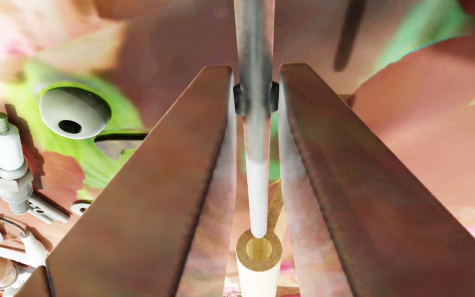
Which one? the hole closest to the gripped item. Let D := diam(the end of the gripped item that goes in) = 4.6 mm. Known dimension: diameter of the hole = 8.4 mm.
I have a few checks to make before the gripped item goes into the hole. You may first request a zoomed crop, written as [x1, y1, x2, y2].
[220, 160, 320, 260]
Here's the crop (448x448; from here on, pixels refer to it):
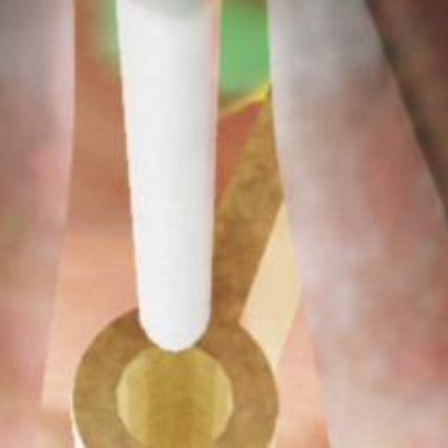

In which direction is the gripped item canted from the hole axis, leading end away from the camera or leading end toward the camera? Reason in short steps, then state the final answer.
If it were straight, the gripped item would be seen about 22° from end-on
It's seen about 17° from end-on
Its tail end leans 22 - 17 = 5° toward the camera, so its leading end points away from the camera
Final answer: Away
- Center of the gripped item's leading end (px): [174, 331]
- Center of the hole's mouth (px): [174, 398]
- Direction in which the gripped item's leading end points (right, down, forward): [0.05, 0.49, 0.87]
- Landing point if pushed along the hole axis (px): [174, 397]
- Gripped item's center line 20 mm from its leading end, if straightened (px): [175, 199]
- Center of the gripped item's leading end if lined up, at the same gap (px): [175, 332]
